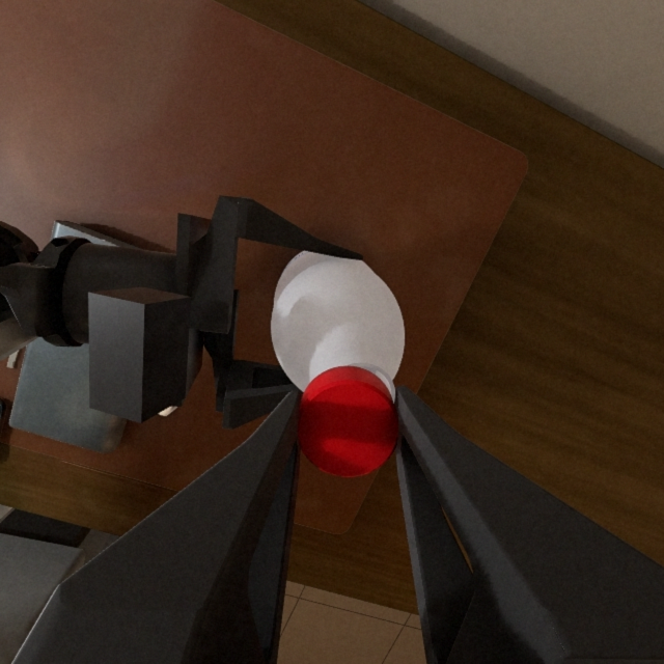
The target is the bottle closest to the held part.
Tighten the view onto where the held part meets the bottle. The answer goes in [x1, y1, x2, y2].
[260, 320, 420, 480]
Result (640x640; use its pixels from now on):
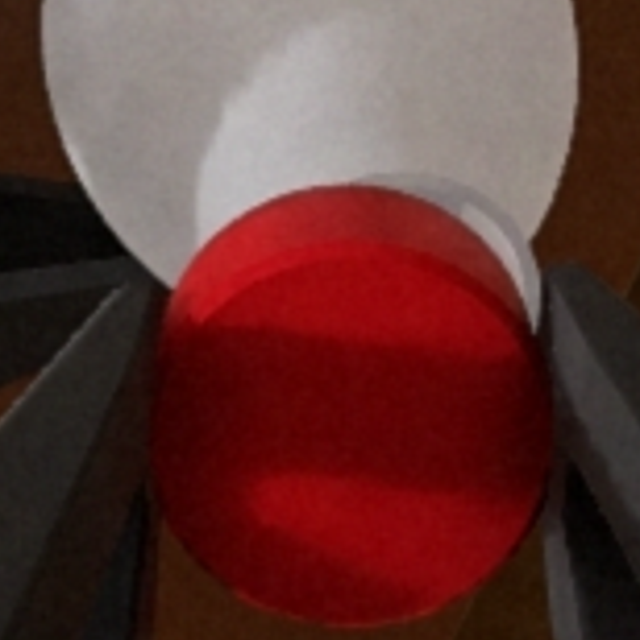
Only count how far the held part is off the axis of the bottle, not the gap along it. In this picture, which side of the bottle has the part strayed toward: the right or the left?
It has strayed toward the left.
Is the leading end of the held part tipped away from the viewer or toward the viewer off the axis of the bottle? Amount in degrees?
away, 5°
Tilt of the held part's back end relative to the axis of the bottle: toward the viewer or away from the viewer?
toward
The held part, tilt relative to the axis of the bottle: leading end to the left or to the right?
right
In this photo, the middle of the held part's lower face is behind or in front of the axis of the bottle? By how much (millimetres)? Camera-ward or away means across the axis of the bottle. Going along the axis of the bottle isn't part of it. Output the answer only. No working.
behind, 2.4 mm
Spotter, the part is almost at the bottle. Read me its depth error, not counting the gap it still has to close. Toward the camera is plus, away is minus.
-2.4 mm
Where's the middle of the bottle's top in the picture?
(396,308)
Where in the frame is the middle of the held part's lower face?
(345,362)
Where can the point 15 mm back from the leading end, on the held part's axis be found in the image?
(351,442)
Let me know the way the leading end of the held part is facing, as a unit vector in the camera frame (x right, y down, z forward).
[0.01, -0.18, 0.98]
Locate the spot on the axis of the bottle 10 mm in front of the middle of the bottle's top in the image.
(414,363)
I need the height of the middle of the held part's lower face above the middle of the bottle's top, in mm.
2.2 mm
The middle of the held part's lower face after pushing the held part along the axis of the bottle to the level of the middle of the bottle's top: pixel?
(343,350)
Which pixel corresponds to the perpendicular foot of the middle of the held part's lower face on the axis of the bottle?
(400,319)
